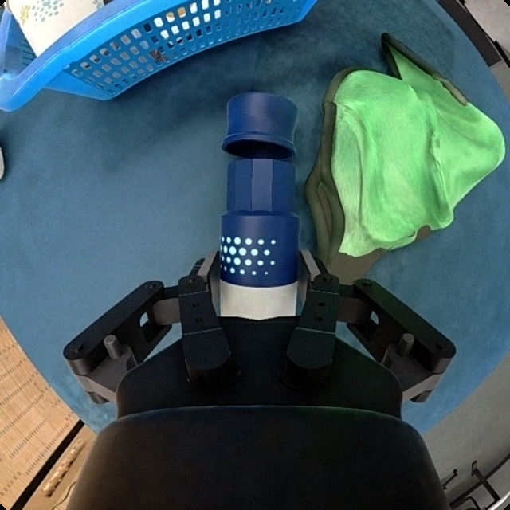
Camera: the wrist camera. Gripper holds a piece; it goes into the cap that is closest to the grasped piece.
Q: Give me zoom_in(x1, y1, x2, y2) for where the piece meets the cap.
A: zoom_in(170, 110, 420, 360)
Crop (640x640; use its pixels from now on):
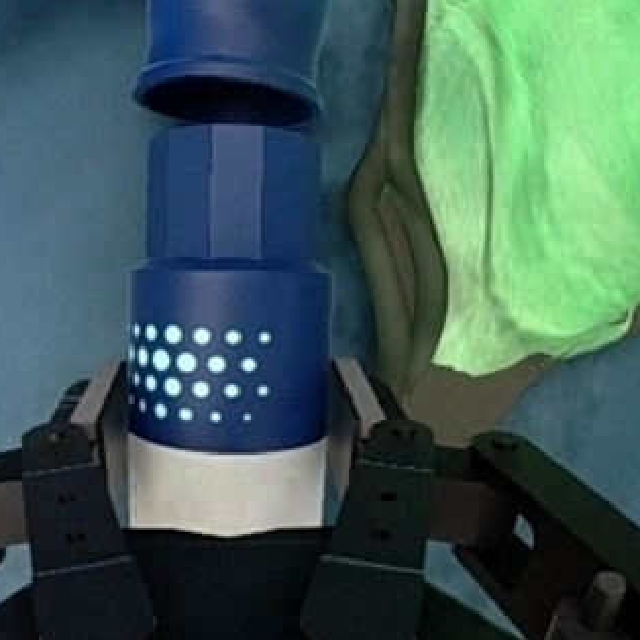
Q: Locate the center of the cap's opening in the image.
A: (226, 106)
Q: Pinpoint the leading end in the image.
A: (234, 144)
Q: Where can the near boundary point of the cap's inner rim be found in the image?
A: (228, 80)
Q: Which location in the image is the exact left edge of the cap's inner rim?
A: (141, 100)
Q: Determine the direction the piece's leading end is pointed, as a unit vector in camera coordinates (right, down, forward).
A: [0.02, -0.99, -0.15]
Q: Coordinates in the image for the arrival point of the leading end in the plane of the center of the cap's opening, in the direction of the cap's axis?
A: (238, 102)
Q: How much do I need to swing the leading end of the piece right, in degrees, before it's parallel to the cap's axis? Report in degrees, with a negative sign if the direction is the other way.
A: 4
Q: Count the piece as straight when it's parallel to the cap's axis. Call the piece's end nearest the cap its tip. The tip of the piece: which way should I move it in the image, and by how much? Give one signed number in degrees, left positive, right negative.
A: -4°
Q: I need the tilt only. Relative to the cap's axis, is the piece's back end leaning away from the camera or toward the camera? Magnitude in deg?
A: 0°
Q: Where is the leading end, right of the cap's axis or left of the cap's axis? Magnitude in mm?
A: Right, 2.7 mm
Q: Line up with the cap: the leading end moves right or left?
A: Left
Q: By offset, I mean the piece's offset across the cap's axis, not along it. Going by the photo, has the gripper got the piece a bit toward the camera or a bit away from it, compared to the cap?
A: A bit toward the camera, 5.3 mm.
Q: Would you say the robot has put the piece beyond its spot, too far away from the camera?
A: No
